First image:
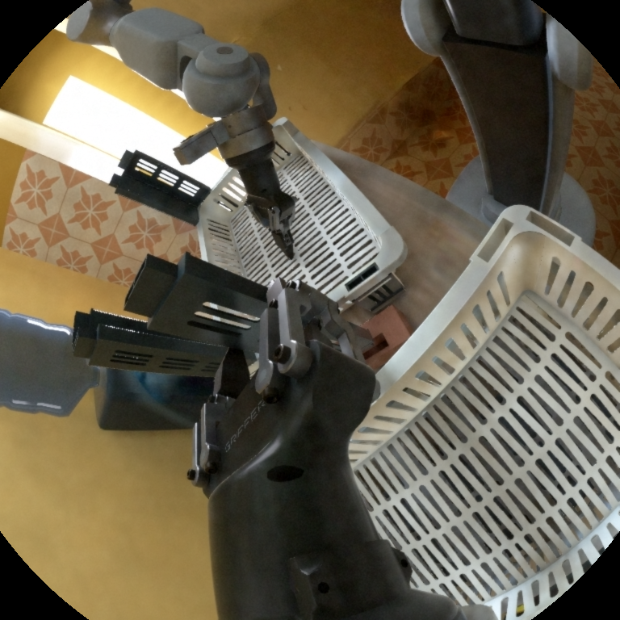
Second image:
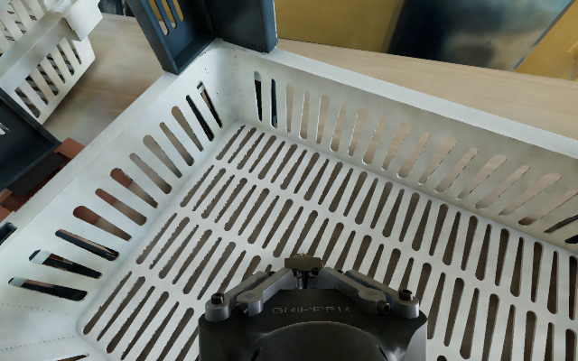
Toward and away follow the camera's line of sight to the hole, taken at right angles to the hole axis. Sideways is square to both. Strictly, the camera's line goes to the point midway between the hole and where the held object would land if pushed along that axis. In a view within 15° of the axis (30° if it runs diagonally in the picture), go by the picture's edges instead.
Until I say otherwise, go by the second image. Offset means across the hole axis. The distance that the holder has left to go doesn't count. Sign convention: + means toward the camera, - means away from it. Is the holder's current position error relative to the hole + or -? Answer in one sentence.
The error is +.
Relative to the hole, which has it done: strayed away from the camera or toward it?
toward
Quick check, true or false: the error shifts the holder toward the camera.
True
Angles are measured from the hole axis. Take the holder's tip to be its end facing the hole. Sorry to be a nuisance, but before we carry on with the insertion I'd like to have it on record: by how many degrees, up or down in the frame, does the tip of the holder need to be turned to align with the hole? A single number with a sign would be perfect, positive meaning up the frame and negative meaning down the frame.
+2°
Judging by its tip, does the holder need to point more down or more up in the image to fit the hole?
up
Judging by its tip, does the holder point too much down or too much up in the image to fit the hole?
down
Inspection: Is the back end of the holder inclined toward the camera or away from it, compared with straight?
The back end is inclined 4° toward the camera.
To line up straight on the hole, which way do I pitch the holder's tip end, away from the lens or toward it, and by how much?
Toward the lens, 4°
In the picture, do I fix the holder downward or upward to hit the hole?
Fix it downward in the picture.
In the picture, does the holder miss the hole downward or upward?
It misses upward in the picture.
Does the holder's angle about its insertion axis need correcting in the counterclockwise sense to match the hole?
Yes.
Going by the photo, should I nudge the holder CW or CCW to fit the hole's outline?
Nudge it 2° CCW.
